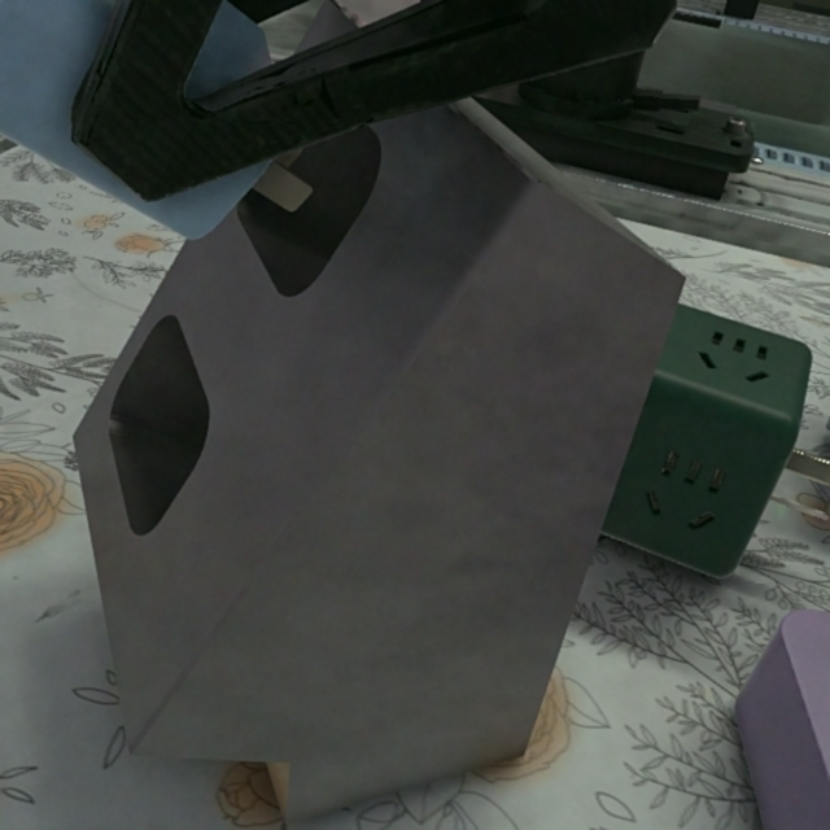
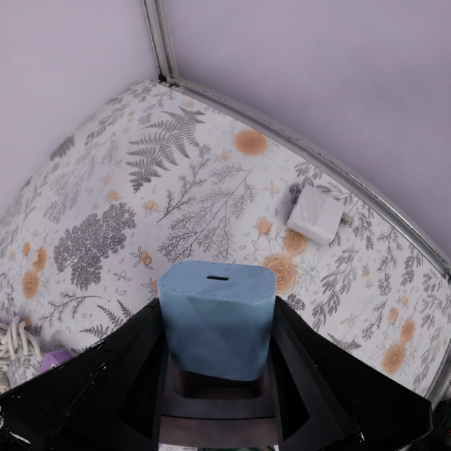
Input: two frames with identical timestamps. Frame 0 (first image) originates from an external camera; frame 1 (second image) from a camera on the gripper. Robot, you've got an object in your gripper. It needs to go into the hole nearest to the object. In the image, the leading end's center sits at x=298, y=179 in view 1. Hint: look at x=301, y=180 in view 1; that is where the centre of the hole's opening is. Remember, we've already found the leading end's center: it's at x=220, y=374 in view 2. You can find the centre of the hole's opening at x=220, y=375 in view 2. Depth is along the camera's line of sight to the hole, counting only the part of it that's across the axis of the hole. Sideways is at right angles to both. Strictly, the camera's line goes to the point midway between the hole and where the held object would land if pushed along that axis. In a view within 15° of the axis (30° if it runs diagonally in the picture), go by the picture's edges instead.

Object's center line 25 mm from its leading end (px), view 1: x=181, y=100
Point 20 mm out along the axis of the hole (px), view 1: x=204, y=129
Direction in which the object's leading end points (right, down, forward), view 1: [0.68, 0.35, 0.64]
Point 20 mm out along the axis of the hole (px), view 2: x=219, y=347
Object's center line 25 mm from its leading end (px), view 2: x=219, y=341
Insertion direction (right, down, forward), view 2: [0.02, 0.99, 0.17]
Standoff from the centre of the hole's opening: 0.6 mm
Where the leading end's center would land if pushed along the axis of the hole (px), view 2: x=220, y=375
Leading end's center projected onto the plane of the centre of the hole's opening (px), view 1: x=301, y=180

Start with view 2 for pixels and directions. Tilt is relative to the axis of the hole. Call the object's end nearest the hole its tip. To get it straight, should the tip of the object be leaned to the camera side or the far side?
Lean it 6° to the camera side.

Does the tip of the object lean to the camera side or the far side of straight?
It leans to the far side, by 6°.

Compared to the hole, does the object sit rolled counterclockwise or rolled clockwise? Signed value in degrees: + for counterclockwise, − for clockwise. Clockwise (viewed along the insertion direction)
-13

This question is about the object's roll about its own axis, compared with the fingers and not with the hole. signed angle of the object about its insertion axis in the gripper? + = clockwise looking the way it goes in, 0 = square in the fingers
+13°

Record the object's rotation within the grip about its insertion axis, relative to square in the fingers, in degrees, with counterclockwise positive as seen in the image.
-13°
